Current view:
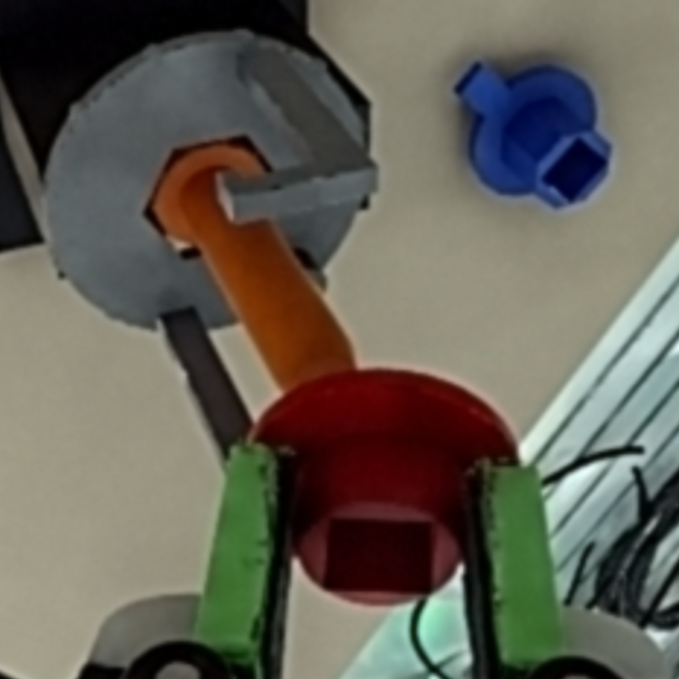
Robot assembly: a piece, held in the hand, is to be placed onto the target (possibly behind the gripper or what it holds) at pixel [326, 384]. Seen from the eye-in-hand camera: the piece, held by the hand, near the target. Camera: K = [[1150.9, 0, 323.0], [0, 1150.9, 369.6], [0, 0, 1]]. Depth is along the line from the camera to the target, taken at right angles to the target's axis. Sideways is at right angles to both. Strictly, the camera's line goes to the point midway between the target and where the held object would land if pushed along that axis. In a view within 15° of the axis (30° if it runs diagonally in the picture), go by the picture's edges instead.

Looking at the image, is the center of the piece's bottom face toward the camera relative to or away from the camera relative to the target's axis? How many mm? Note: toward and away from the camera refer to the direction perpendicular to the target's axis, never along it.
toward, 0.1 mm
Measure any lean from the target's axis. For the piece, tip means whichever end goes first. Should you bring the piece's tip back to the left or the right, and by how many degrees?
The left, 23°
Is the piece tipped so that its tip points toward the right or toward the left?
Its tip points toward the right.
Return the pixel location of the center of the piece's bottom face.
[381, 471]
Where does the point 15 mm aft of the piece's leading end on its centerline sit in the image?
[379, 551]
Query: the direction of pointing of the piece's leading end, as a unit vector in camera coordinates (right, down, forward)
[0.06, -0.65, 0.76]
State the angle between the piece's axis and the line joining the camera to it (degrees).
46 deg
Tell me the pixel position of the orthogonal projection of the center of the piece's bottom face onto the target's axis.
[379, 472]
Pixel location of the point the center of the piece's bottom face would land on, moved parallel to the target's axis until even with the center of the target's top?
[327, 383]
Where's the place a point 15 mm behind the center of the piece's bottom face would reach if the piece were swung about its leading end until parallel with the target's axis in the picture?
[426, 545]
